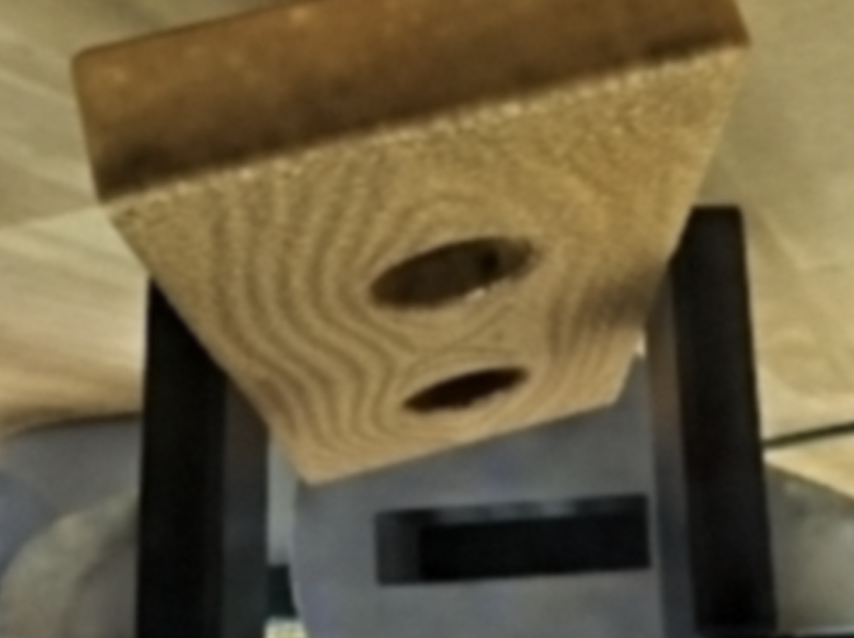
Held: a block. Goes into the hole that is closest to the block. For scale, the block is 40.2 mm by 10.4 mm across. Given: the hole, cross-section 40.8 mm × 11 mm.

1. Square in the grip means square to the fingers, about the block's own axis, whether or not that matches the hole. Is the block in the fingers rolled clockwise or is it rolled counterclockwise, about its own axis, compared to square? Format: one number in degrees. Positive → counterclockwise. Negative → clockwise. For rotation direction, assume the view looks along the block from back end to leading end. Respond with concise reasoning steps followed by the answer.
Across its leading end, its midline runs from (298, 448) to (606, 365)
Square in the fingers, that would run from (294, 411) to (613, 401)
So it's rolled about 14° counterclockwise
=> 14
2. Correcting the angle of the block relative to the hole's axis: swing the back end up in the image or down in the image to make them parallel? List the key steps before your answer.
Leading end at (454, 406)
50 mm back along its center line: (439, 271)
If it were straight, that would be at (376, 323)
The difference has a component of 52.6 px up in the image
At about 11.09 px/mm, that's 52.6 / 11.09 = 4.7 mm
Its back end leans asin(4.7 / 50) = 5° that way, so its leading end points down in the image
=> down
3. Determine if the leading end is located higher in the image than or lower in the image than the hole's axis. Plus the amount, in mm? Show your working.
Leading end at (454, 406), hole at (512, 540)
Gap along the axis ≈ 30.2 mm
Pushed straight in, it lands at (482, 435)
Its miss has a component of 104.4 px up in the image
Scale that way ≈ 6.77 px/mm
Offset = 104.4 / 6.77 = 15.4 mm
=> higher, 15.4 mm
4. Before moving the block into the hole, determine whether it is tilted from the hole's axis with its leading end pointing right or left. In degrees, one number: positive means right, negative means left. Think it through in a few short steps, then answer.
Leading end at (454, 406)
50 mm back along its center line: (439, 271)
If it were straight, that would be at (376, 323)
The difference has a component of 61.0 px right
At about 11.27 px/mm, that's 61.0 / 11.27 = 5.4 mm
Its back end leans asin(5.4 / 50) = 6° that way, so its leading end points left
=> -6
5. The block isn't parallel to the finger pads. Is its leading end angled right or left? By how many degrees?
0 degrees
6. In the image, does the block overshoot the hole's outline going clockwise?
No.
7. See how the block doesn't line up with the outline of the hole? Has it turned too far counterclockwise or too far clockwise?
counterclockwise
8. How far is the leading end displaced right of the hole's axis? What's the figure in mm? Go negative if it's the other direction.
-4.6
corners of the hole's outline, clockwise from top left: (373, 511), (649, 492), (655, 568), (376, 587)
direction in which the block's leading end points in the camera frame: [-0.04, 0.26, 0.96]
